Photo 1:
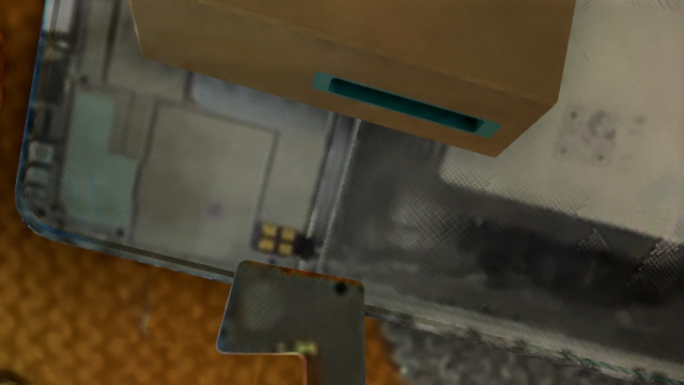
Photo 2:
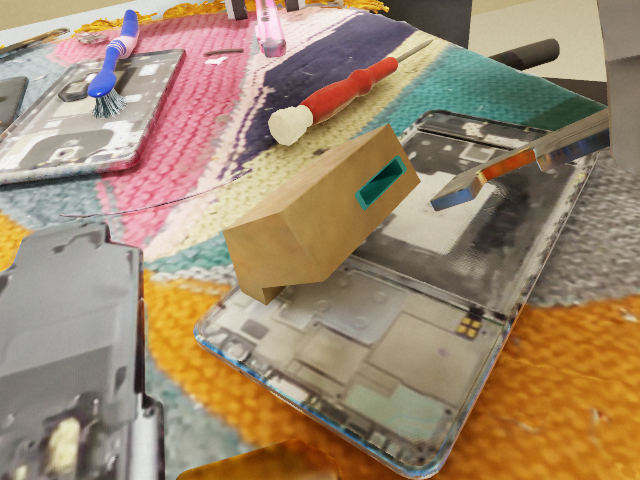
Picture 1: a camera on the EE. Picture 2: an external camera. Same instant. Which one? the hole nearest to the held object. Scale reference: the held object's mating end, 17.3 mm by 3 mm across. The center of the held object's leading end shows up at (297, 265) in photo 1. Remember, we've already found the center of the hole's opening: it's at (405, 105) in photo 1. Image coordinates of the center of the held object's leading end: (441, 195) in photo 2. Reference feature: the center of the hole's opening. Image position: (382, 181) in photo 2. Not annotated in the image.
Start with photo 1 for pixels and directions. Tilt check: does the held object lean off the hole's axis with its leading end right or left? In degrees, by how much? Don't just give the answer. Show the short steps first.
Leading end at (297, 265)
10 mm back along its center line: (293, 351)
If it were straight, that would be at (275, 349)
The difference has a component of 18.6 px right
At about 8.77 px/mm, that's 18.6 / 8.77 = 2.1 mm
Its tail end leans asin(2.1 / 10) = 12° that way, so its leading end points left
=> 12° left
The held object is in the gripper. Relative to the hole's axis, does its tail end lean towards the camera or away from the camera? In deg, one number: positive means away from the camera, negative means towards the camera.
-2
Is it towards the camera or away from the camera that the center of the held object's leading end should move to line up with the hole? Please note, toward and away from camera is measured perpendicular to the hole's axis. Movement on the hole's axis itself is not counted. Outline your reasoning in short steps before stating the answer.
Photo 1: leading end at (297, 265), hole at (405, 105)
Photo 2: leading end at (441, 195), hole at (382, 181)
Let g be the gap along the axis, d the offset away from photo 1's camera, and s the offset to the right in photo 1
s ≈ -7.8 mm
In photo 1 it looks 21.0 mm out along the axis: 0.92 g + 0.39 d + 0.02 s = 21.0
In photo 2 it looks 7.3 mm across the axis (down is positive): 0.92 d - 0.39 s = 7.3
Solving: g = 21.0 mm, d = 4.6 mm
=> towards
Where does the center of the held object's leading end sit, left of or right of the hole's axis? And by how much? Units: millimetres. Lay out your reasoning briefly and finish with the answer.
Leading end at (297, 265), hole at (405, 105)
Gap along the axis ≈ 21.0 mm
Pushed straight in, it lands at (339, 104)
Its miss has a component of 64.0 px left
Scale that way ≈ 8.2 px/mm
Offset = 64.0 / 8.2 = 7.8 mm
=> 7.8 mm left
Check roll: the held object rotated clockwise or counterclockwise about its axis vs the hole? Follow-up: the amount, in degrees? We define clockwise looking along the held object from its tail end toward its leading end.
5° clockwise
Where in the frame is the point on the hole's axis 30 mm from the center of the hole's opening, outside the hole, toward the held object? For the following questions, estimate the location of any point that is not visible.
(346, 354)
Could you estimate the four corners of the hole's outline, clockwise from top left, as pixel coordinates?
(332, 77), (485, 121), (474, 133), (327, 90)
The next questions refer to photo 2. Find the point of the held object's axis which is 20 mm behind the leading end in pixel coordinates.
(525, 160)
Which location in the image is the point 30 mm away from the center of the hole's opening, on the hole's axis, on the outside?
(478, 150)
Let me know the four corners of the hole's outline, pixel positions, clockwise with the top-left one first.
(358, 192), (395, 158), (403, 171), (367, 206)
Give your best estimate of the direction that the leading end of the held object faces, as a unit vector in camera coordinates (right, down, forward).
[-0.69, 0.30, 0.66]
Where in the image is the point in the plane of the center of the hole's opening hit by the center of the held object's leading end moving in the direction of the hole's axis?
(377, 212)
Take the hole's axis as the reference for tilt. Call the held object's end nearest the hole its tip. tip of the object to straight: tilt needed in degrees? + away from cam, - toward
+10°
